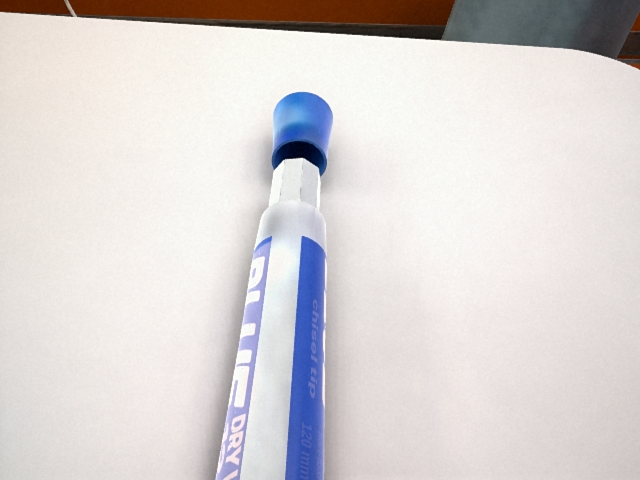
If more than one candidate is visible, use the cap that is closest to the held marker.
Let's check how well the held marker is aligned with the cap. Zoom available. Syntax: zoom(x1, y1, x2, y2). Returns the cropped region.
zoom(190, 70, 420, 300)
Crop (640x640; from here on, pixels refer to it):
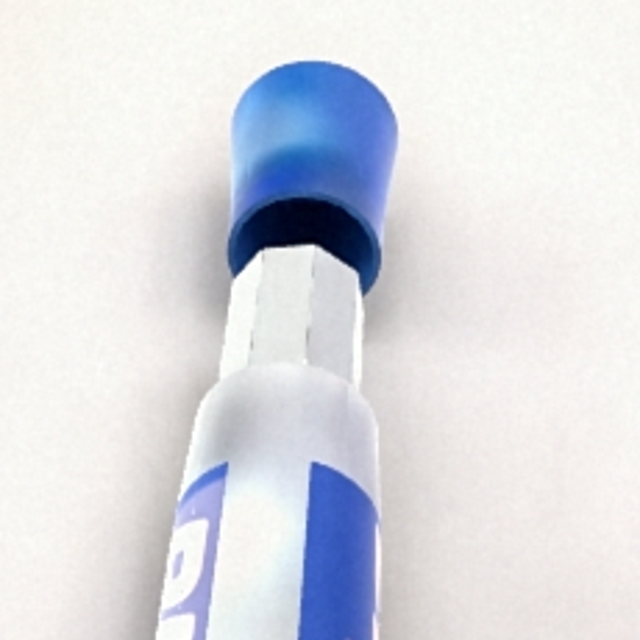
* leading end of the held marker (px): (298, 297)
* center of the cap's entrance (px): (304, 256)
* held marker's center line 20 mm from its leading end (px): (285, 439)
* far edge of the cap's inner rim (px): (298, 312)
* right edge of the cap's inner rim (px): (374, 263)
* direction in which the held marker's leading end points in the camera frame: [0.03, -0.70, 0.71]
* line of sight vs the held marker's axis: 38 degrees
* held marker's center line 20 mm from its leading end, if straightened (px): (285, 436)
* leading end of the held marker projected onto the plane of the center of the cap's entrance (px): (303, 244)

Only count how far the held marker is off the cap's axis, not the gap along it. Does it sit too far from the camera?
No.

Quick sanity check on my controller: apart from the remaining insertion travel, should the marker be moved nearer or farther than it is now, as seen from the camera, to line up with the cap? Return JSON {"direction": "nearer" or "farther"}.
{"direction": "farther"}

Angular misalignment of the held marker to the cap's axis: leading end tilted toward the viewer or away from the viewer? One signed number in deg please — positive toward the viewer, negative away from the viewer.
1
